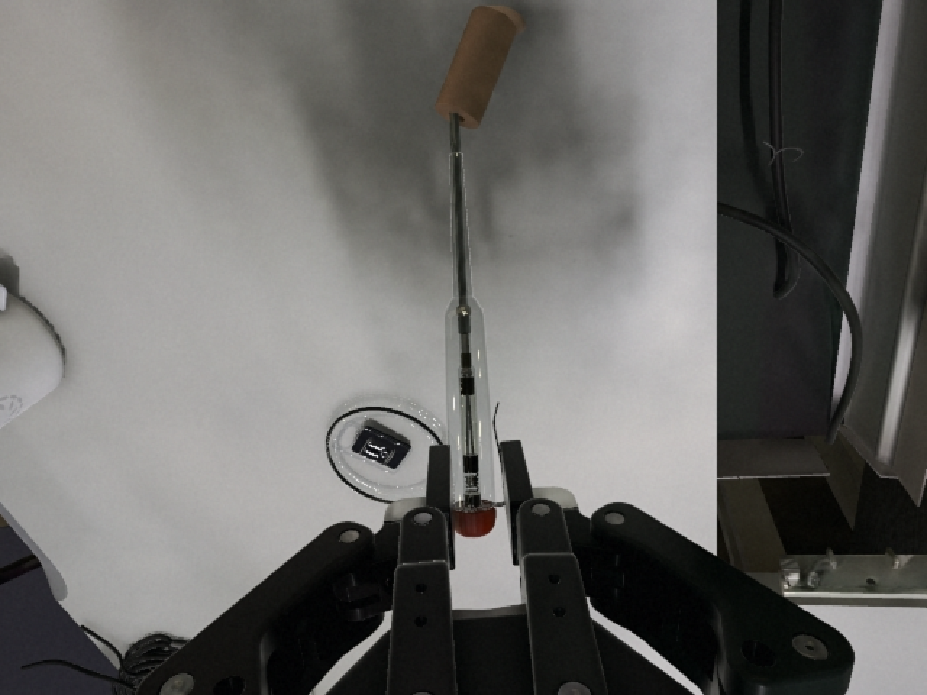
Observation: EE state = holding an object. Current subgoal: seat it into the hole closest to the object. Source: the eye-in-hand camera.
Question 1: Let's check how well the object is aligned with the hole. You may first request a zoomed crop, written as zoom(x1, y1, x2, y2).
zoom(330, 40, 480, 190)
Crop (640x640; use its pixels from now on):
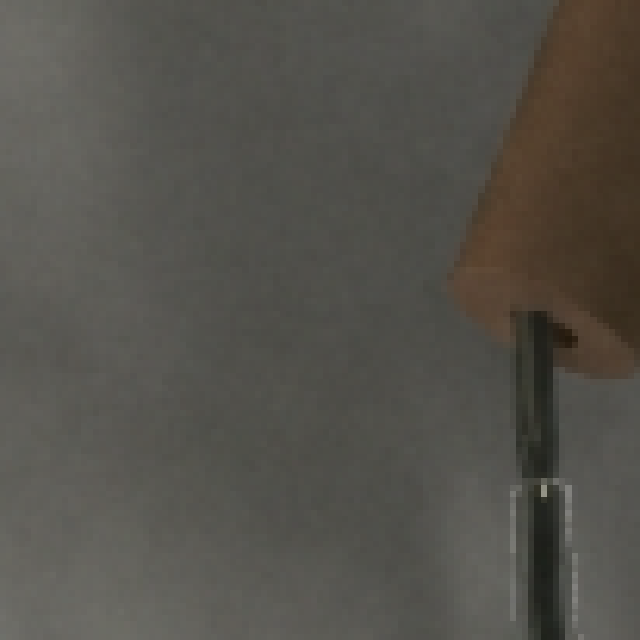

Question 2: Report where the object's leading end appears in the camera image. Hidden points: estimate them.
(531, 312)

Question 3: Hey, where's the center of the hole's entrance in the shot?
(543, 327)

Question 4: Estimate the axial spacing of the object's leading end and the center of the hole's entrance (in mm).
2.0 mm

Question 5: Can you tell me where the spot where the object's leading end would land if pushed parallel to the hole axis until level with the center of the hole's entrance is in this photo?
(541, 287)

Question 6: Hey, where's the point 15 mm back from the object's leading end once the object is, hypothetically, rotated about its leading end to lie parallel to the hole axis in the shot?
(459, 495)

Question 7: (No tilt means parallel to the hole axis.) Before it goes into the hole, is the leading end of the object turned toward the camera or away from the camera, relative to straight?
away

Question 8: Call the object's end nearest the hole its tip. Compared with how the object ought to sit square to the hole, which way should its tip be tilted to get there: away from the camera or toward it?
Toward it

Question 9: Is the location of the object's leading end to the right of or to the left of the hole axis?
Left

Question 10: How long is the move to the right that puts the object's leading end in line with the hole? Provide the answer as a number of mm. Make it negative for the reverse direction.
1.3

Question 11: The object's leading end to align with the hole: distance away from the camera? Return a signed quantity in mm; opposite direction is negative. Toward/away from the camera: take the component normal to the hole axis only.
8.6

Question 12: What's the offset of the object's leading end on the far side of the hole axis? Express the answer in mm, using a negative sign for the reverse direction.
-8.6

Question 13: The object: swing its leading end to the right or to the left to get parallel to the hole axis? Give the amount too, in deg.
Right, 24.3 degrees

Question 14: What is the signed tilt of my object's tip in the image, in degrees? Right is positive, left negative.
-24.3°
